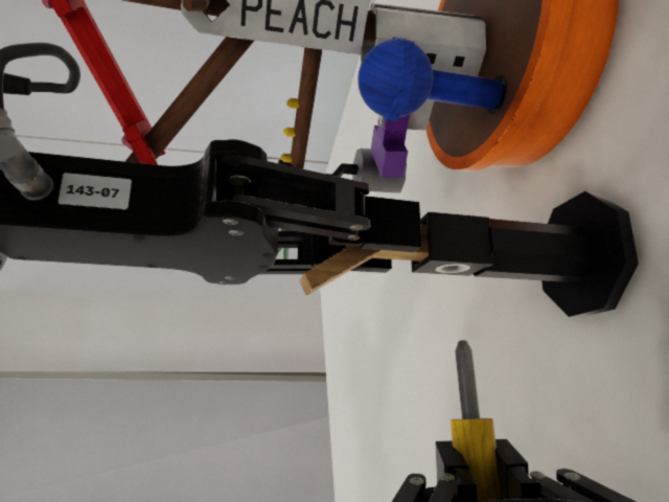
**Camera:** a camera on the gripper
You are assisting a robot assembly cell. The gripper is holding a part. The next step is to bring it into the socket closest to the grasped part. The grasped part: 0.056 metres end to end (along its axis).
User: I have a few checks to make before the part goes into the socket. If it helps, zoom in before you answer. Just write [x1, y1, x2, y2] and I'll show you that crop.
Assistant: [350, 180, 570, 400]
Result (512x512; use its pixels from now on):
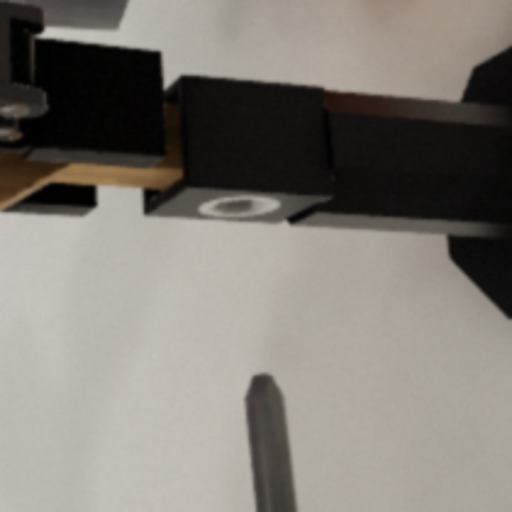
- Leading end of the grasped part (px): (262, 374)
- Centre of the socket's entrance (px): (239, 206)
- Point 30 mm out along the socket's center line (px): (251, 379)
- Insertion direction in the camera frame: [0.00, -0.96, 0.29]
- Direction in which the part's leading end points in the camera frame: [-0.03, -0.95, 0.30]
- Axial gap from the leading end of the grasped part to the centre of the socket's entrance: 29.9 mm
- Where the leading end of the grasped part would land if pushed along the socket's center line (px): (248, 197)
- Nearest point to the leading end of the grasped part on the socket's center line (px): (251, 378)
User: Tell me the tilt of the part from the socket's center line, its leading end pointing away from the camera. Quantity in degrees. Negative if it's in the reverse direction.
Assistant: 0
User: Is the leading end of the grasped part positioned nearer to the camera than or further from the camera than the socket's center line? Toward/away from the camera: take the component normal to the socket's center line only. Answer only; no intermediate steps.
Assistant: Nearer
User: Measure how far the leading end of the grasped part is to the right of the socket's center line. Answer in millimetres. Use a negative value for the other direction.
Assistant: 1.7
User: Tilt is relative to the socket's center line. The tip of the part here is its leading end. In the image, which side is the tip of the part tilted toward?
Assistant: Left
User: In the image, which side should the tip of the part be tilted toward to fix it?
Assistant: Right
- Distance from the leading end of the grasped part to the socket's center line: 6.2 mm
